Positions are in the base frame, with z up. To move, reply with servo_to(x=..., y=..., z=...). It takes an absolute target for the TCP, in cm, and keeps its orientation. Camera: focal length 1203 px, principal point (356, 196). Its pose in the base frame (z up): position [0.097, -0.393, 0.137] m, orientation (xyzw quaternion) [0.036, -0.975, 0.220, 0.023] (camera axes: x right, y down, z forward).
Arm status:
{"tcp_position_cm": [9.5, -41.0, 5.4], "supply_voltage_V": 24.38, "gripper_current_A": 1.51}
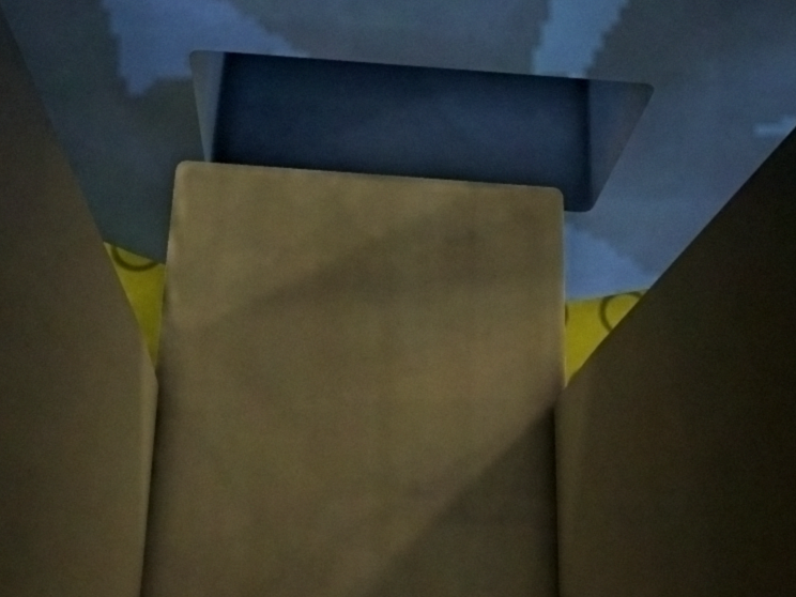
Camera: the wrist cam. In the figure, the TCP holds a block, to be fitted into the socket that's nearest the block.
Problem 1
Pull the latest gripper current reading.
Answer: 1.51 A
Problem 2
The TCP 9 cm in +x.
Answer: servo_to(x=18.5, y=-41.0, z=5.4)
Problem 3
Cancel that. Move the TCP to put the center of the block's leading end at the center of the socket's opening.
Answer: servo_to(x=9.2, y=-41.6, z=5.4)
